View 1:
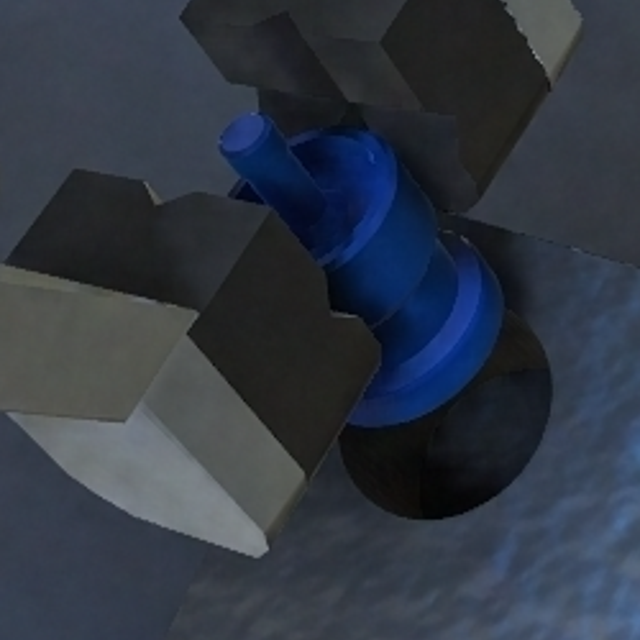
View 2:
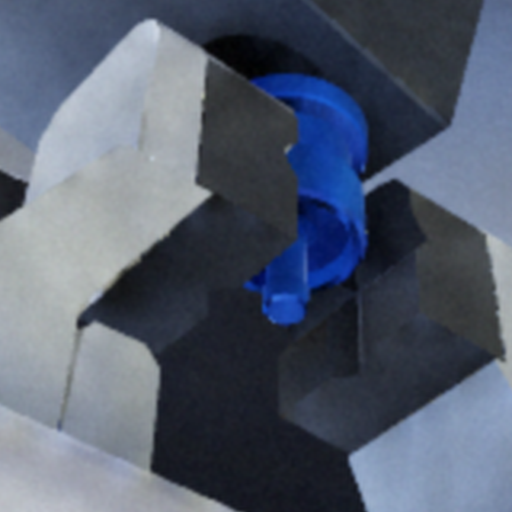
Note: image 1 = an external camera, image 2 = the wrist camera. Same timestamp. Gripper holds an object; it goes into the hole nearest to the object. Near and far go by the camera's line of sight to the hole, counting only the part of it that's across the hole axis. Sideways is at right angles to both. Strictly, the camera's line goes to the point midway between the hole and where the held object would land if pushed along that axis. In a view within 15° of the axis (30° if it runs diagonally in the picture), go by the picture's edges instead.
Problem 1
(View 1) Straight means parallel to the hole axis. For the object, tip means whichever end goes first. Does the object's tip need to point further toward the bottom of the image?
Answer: No

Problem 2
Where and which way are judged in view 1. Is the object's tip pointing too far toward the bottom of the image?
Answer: Yes

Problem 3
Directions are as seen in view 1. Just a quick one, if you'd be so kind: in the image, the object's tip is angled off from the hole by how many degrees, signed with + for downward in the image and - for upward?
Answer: +8°

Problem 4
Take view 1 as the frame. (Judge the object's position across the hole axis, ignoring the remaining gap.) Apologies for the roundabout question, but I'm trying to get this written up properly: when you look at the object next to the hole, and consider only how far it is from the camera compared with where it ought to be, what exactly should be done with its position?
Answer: Move it closer to the camera

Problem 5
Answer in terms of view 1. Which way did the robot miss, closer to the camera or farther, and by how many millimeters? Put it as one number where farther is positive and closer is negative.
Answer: +3.5 mm

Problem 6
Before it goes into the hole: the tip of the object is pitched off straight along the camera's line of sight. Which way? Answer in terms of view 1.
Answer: Toward the lens

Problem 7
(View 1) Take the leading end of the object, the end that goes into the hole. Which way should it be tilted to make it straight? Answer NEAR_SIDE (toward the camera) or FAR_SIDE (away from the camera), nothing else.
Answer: FAR_SIDE

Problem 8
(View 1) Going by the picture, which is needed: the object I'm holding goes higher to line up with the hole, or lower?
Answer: lower
